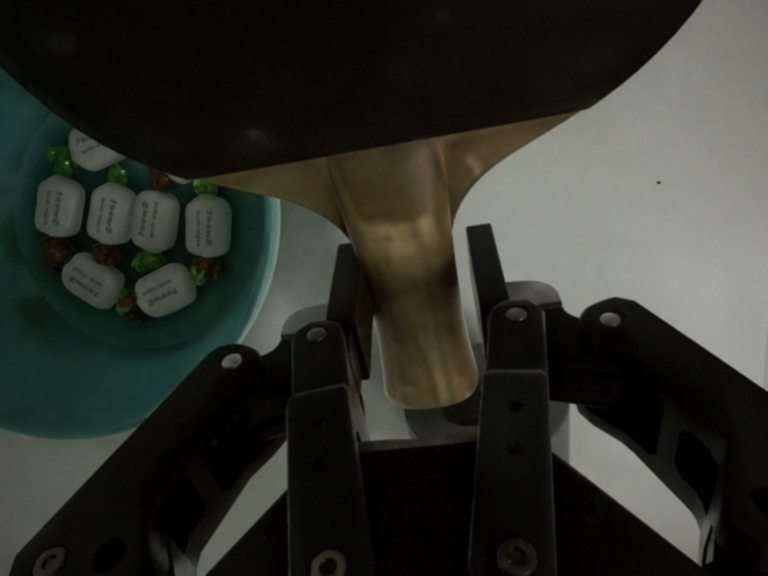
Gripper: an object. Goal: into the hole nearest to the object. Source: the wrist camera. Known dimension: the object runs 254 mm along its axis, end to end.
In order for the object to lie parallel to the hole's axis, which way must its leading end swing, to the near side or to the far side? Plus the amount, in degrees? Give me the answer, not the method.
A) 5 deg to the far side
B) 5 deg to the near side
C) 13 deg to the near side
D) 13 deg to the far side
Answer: C

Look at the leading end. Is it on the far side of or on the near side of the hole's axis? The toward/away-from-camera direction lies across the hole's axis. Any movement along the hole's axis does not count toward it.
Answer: Near side

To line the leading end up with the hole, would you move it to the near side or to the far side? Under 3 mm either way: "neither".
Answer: neither
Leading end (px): [430, 378]
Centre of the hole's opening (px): [483, 394]
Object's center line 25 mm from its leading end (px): [421, 334]
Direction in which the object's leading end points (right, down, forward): [0.17, 0.68, 0.71]
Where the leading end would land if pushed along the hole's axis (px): [435, 404]
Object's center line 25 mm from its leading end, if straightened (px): [420, 323]
